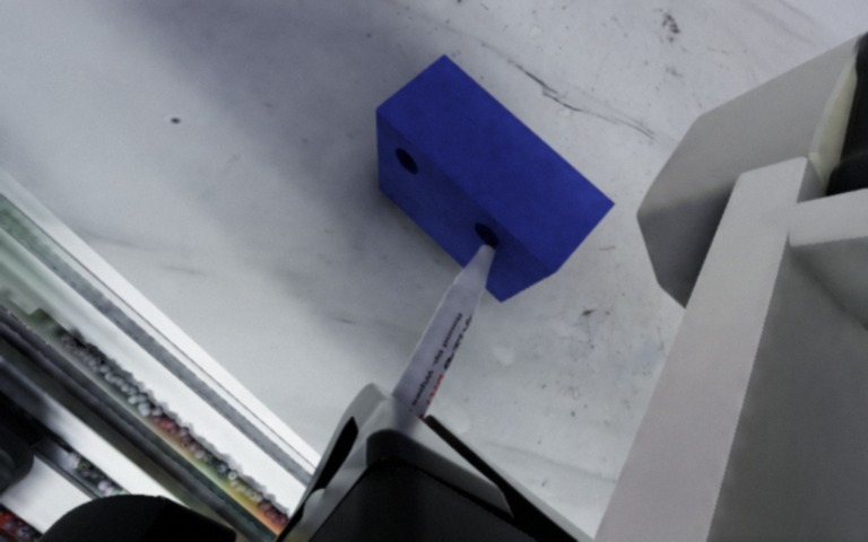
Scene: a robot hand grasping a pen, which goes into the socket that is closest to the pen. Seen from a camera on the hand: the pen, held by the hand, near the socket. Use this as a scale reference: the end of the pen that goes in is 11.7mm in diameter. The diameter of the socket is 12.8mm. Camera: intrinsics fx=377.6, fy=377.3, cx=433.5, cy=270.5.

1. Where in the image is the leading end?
[493, 239]
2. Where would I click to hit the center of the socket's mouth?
[486, 234]
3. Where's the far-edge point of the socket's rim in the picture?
[482, 239]
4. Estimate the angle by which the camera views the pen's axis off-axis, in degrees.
57°
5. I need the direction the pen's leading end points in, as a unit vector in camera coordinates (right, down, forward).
[0.46, -0.79, 0.41]
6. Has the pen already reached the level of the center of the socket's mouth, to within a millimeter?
Yes
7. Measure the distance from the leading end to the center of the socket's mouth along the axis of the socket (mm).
0.0 mm
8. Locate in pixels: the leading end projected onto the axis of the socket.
[486, 234]
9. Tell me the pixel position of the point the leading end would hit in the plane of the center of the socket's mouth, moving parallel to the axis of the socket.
[493, 239]
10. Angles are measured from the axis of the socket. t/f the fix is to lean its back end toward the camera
false
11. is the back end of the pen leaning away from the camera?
no
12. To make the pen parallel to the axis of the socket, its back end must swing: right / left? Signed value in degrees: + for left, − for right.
14
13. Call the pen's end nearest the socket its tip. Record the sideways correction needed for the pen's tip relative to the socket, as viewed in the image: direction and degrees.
Right, 14°
